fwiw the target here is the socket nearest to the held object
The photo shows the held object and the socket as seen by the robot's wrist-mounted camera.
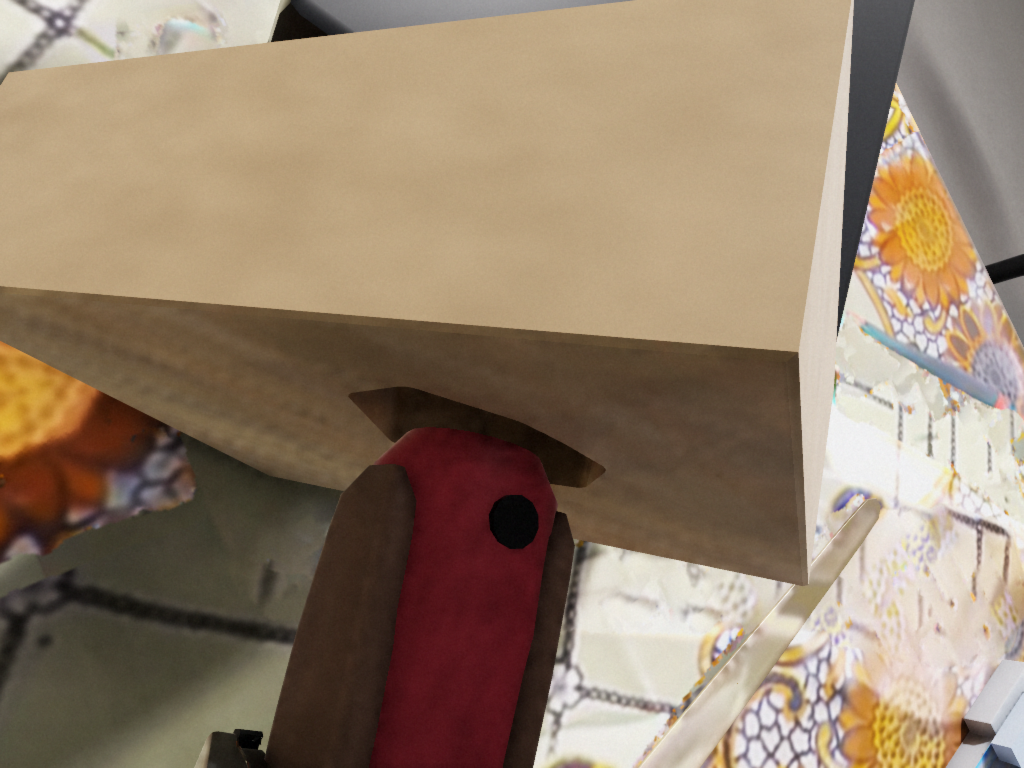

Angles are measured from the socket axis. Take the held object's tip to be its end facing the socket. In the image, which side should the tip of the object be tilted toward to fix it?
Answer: Right

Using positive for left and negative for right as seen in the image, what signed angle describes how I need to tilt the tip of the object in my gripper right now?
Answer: -4°

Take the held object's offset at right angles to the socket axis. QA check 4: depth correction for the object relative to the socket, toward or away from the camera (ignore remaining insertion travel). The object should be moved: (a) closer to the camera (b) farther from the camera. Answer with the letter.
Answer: b

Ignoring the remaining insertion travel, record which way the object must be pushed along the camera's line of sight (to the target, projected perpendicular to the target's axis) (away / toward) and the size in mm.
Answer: Away, 4.3 mm
